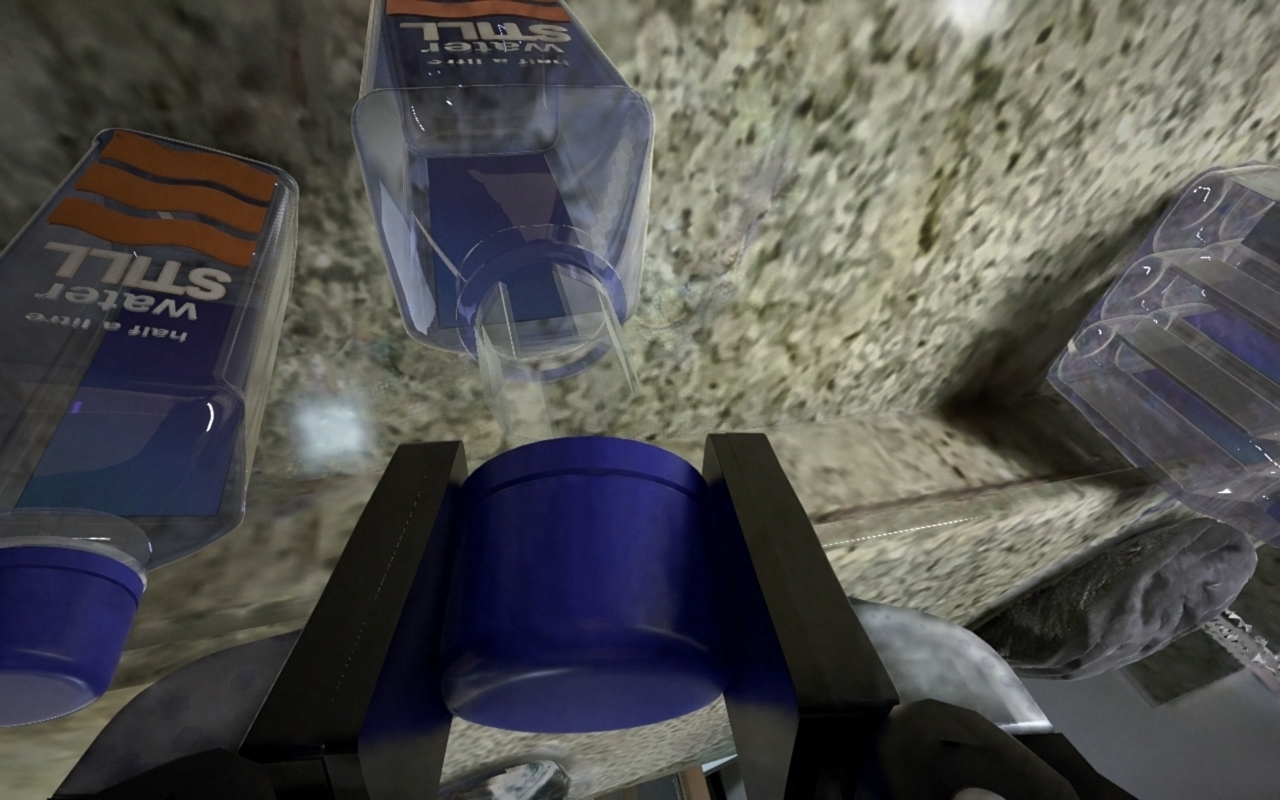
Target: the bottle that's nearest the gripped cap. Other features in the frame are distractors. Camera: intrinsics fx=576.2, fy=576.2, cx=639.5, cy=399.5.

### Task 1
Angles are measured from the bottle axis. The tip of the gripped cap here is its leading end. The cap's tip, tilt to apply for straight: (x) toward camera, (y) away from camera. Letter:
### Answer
y
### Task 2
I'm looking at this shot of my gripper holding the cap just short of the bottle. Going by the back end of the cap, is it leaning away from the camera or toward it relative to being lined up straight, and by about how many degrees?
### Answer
Away from the camera, 2°
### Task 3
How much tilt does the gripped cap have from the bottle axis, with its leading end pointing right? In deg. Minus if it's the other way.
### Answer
+13
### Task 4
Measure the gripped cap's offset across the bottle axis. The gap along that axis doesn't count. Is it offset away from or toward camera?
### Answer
Toward
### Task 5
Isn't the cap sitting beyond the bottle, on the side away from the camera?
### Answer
No
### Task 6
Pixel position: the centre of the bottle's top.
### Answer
[567, 397]
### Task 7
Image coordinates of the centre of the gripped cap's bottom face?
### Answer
[586, 511]
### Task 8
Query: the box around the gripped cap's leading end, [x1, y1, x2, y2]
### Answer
[457, 436, 710, 565]
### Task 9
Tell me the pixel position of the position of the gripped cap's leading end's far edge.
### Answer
[602, 564]
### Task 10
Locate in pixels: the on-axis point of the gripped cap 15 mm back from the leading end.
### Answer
[586, 631]
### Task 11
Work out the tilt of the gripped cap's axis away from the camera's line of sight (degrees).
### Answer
60
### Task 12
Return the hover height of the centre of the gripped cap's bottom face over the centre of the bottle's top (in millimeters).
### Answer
26.0
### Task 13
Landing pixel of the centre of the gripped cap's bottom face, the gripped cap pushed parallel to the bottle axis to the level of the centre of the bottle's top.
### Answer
[550, 373]
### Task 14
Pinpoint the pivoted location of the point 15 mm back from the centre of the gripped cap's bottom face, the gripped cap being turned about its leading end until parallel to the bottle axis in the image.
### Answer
[615, 624]
